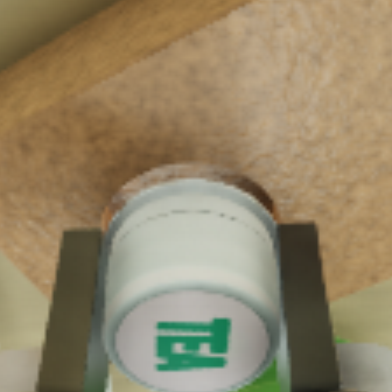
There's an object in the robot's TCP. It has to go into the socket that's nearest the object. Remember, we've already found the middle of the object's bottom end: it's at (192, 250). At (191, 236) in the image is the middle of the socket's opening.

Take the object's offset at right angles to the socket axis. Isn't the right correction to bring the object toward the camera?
No
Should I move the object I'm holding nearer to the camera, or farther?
I should move it farther.
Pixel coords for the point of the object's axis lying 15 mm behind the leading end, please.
(192, 308)
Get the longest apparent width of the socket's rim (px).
182 px
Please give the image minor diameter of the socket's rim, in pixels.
137 px
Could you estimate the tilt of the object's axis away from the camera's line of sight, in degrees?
41°
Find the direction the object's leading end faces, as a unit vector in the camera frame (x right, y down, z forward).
[0.08, -0.67, 0.73]
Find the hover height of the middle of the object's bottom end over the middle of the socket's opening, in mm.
16.0 mm
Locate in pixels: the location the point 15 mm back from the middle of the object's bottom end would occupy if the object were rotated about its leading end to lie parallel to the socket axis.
(193, 309)
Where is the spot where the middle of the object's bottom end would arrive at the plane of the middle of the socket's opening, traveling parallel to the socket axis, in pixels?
(191, 196)
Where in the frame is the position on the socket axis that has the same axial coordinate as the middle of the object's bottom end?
(192, 291)
